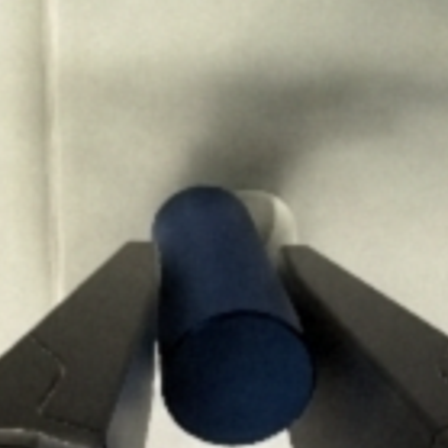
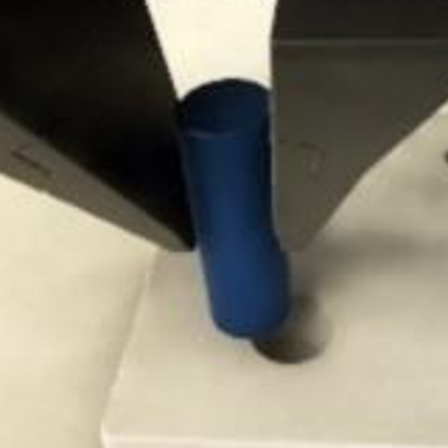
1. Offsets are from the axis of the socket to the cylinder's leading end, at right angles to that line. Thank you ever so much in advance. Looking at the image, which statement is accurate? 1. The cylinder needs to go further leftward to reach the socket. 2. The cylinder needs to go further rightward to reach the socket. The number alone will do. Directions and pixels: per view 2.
2

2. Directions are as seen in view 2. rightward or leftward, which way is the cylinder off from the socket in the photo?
leftward

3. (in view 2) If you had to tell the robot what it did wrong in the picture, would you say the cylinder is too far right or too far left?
I'd say it's too far left.

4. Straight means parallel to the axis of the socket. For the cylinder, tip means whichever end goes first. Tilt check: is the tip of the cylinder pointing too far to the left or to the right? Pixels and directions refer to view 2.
right

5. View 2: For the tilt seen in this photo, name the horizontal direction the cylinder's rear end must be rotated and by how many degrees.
Right, 5°

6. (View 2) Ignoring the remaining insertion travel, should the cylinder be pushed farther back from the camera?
No.

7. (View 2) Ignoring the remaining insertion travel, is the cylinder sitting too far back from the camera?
Yes.

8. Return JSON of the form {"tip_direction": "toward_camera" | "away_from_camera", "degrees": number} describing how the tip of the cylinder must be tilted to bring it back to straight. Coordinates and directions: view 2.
{"tip_direction": "toward_camera", "degrees": 3}
